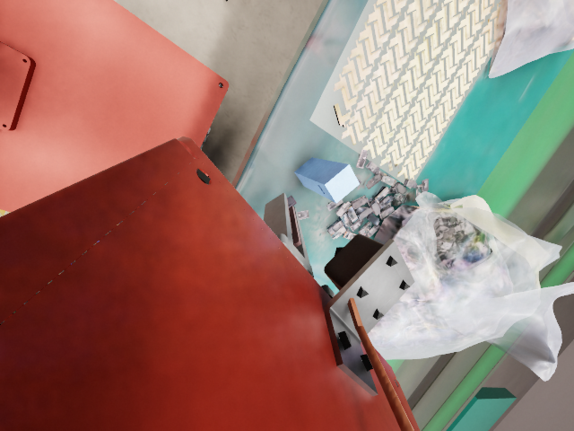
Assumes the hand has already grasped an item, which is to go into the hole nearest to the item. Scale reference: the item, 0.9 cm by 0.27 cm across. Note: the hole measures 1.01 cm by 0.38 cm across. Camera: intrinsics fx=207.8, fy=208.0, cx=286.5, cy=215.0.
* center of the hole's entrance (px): (321, 189)
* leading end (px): (294, 199)
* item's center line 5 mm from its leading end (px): (289, 202)
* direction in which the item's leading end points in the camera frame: [0.78, -0.62, 0.00]
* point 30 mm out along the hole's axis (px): (295, 210)
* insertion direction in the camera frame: [0.77, -0.64, 0.03]
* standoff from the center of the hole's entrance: 24 mm
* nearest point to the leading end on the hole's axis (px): (300, 206)

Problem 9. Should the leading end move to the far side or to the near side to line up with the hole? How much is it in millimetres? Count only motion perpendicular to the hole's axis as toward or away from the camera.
Can't tell exactly from this view: somewhere between 15 mm to the near side and 1 mm to the far side. I'd look again from closer, or from another side.

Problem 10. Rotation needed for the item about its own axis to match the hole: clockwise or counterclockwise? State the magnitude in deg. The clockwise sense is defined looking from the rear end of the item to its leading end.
Can't tell exactly from this view: probably between 8° counterclockwise and 54° counterclockwise. I'd look again from closer, or from another side.

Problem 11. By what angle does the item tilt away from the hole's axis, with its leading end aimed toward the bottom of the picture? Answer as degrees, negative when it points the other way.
+1

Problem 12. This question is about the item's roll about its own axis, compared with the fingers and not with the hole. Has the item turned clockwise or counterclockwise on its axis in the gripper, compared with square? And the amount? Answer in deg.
Unclear from this view: somewhere between 29° clockwise and 17° counterclockwise. A closer look or another angle would help.
